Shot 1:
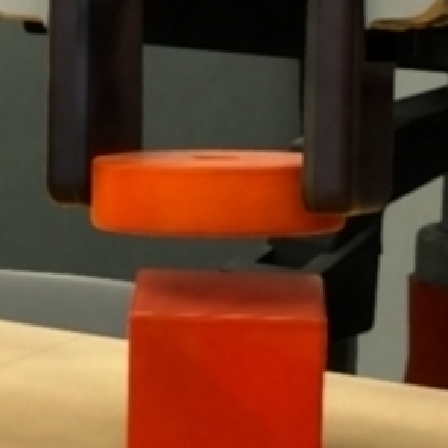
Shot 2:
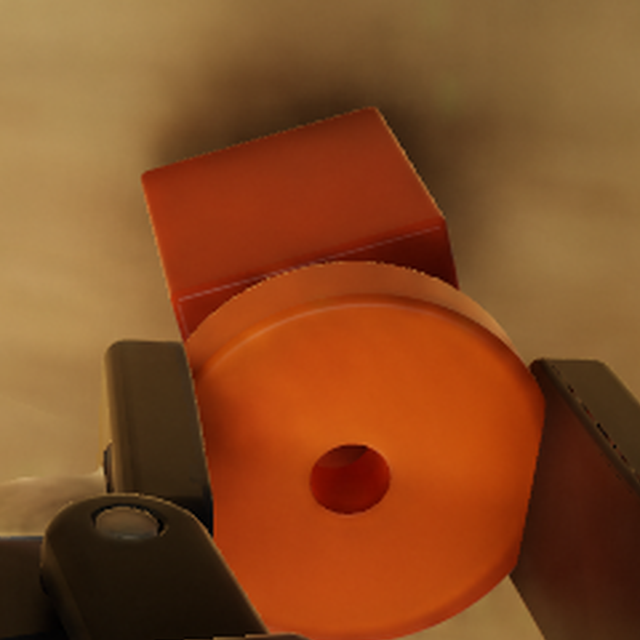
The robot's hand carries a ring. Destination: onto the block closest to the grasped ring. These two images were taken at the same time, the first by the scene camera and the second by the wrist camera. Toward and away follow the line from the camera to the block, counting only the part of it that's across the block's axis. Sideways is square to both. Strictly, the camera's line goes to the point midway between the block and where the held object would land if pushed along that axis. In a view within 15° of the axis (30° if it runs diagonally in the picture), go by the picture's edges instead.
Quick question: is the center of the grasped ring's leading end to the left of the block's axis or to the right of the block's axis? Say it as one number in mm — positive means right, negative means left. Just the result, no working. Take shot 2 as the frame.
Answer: -1.7

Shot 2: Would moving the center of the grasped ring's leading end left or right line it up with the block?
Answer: right

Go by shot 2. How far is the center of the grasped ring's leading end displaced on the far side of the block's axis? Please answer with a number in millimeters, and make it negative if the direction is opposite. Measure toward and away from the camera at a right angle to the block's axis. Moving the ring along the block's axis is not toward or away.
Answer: -1.7

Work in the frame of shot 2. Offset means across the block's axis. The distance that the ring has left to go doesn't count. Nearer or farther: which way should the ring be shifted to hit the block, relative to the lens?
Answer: Farther

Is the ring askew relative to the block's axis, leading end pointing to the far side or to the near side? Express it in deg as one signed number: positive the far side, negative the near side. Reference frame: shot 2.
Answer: 7

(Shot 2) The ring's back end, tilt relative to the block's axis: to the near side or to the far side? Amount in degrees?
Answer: 7 deg to the near side
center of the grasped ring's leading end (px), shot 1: (218, 226)
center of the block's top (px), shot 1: (228, 291)
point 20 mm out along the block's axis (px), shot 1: (233, 156)
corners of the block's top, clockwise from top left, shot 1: (136, 265), (323, 272), (327, 320), (127, 312)
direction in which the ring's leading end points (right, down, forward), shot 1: [-0.01, 1.00, 0.08]
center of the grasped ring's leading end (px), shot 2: (338, 434)
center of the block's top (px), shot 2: (340, 394)
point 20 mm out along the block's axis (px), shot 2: (385, 502)
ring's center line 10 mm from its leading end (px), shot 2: (355, 481)
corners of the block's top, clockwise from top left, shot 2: (168, 299), (449, 217), (502, 484), (243, 553)
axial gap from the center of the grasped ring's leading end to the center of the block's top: 9.3 mm
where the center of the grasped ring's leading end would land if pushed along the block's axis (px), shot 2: (319, 387)
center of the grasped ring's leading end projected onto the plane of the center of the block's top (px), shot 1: (216, 289)

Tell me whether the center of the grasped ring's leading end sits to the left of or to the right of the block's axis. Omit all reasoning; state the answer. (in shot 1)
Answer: left

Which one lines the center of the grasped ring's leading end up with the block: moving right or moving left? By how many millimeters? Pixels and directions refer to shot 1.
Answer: 1.9 mm right
